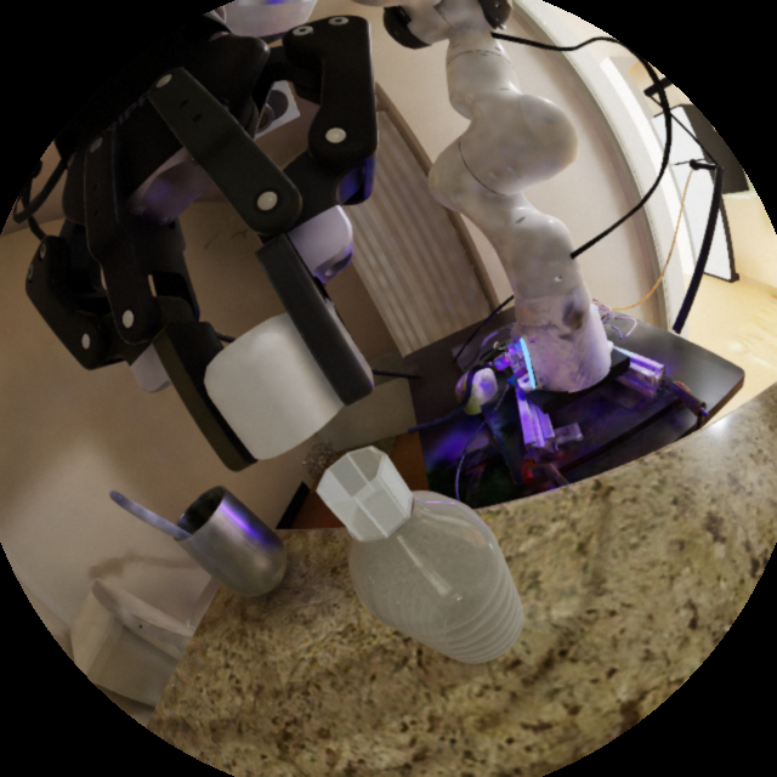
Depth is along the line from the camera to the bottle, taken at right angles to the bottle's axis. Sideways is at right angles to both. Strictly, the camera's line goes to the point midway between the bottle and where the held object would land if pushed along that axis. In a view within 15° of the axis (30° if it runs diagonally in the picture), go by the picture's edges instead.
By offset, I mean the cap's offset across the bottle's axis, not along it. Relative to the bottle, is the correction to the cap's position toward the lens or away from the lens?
Away from the lens
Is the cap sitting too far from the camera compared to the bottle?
No
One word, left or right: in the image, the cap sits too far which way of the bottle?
left
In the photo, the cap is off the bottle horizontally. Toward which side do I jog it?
The right side
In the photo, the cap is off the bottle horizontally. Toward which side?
The left side
